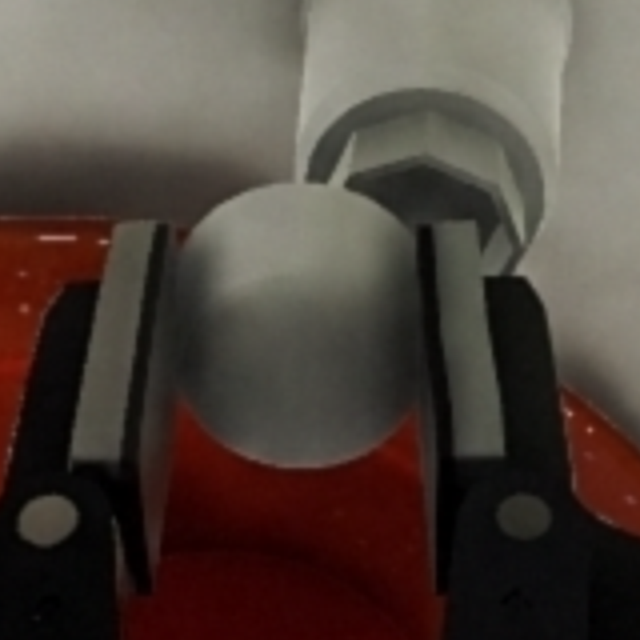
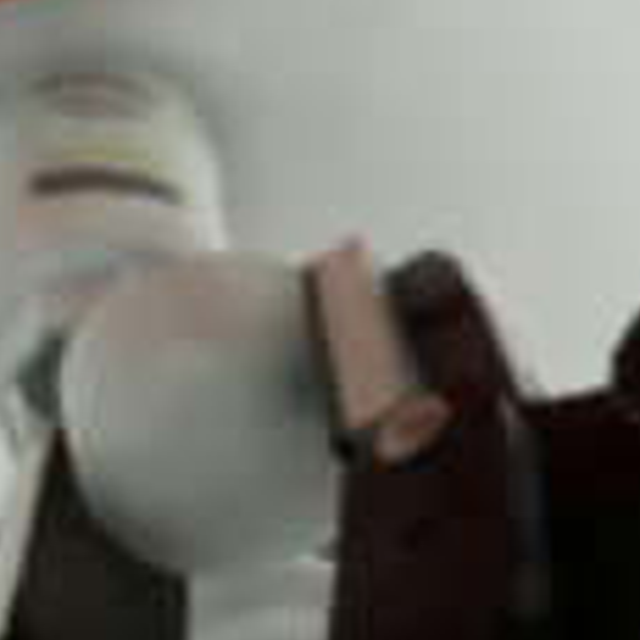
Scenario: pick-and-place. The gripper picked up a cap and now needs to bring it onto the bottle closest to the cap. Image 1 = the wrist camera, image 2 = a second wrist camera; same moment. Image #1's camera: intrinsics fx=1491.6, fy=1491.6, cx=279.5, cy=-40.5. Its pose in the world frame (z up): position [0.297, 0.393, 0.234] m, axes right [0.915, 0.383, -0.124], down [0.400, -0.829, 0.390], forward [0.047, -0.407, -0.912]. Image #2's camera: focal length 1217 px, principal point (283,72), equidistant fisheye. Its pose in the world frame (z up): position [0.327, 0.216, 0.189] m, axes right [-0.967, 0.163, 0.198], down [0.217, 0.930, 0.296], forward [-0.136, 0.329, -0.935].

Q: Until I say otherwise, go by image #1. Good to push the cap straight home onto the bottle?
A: Not yet. Tilt the cap's back end 5° left and 3° away from the camera, pivoting on its leading end. Move the cap 13.8 mm right and 2.9 mm toward the camera. Then guide it straight on.

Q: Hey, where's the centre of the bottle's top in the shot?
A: (420,244)

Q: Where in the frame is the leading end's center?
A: (301,298)

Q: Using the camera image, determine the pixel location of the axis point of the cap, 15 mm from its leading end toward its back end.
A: (298,373)

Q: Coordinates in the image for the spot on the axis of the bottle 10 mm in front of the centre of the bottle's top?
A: (417,290)

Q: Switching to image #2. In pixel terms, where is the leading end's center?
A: (217,386)

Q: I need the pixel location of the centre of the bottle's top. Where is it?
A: (109,410)

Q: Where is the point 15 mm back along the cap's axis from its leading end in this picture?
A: (233,481)

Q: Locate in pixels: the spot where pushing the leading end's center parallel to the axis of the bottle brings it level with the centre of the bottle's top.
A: (202,334)

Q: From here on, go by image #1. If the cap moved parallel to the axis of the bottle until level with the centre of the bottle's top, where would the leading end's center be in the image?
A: (311,247)

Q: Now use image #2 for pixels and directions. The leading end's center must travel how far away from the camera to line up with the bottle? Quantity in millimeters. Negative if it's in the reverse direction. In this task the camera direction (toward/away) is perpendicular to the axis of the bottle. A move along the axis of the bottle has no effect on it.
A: 7.5

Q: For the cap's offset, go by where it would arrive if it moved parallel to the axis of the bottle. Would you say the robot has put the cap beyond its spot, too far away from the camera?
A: No

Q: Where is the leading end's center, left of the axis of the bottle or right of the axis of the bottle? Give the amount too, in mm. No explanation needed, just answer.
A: right, 11.9 mm

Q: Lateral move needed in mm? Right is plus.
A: -11.9 mm

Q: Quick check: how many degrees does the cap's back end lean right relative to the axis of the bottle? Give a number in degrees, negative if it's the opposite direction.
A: -3
